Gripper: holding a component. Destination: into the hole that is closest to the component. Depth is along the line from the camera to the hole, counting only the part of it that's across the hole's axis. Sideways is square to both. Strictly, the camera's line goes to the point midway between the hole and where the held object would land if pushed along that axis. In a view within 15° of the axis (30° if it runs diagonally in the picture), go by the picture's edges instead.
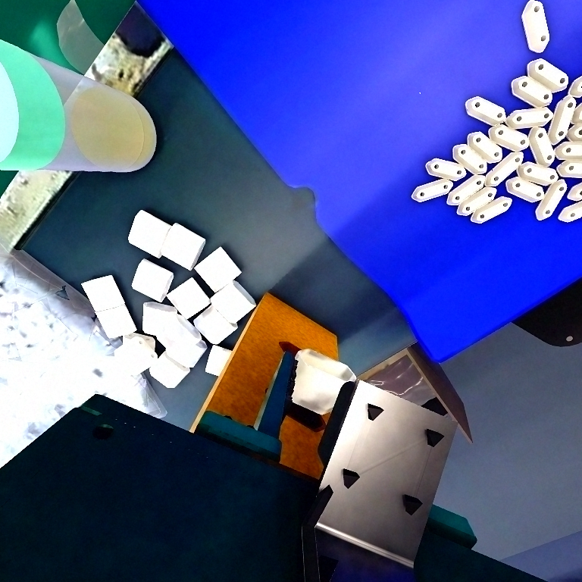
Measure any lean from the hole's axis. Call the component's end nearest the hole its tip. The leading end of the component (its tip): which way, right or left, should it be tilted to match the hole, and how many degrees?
Left, 4.3°

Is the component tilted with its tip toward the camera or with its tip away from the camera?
It's tilted 13.3° with its tip away from the camera.

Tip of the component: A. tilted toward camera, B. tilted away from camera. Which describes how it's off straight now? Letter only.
B

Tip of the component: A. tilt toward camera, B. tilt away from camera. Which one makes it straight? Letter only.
A
